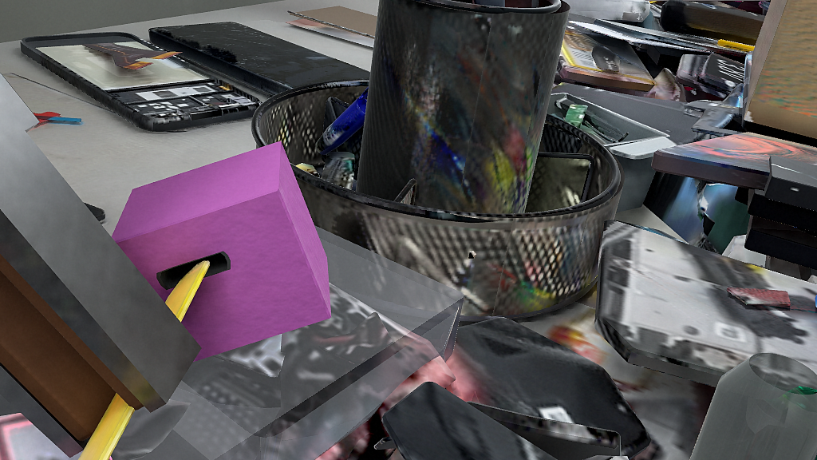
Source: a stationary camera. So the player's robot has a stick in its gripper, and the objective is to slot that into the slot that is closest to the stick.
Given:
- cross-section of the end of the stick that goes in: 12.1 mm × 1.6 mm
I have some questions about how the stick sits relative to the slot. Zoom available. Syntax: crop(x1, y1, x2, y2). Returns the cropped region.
crop(100, 210, 250, 360)
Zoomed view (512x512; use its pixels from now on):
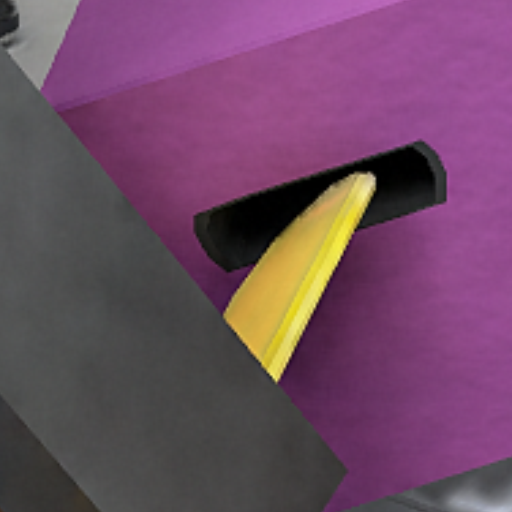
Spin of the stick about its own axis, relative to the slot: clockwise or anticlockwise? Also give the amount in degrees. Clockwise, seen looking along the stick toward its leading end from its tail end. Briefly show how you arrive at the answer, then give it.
Across its leading end, its midline runs from (320, 192) to (336, 205)
Matched to the slot, that would run from (324, 190) to (332, 207)
So it's rolled about 26° anticlockwise
=> Anticlockwise, 26°
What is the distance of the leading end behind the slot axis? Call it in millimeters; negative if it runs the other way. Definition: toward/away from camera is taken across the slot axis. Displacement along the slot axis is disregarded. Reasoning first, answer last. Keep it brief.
Leading end at (328, 198), slot at (322, 206)
Gap along the axis ≈ -0.1 mm
Pushed straight in, it lands at (328, 199)
Its miss has a component of 7.4 px toward the viewer
Scale that way ≈ 13.67 px/mm
Offset = 7.4 / 13.67 = 0.5 mm
=> -0.5
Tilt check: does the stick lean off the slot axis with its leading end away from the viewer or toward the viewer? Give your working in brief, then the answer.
If it were straight, the stick would be seen about 30° from end-on
It's seen about 37° from end-on
Its tail end leans 37 - 30 = 7° away from the viewer, so its leading end points toward the viewer
=> Toward
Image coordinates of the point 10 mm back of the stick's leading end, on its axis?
(279, 287)
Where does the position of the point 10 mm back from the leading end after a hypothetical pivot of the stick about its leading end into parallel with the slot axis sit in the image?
(310, 278)
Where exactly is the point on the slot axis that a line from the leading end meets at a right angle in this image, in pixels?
(322, 205)
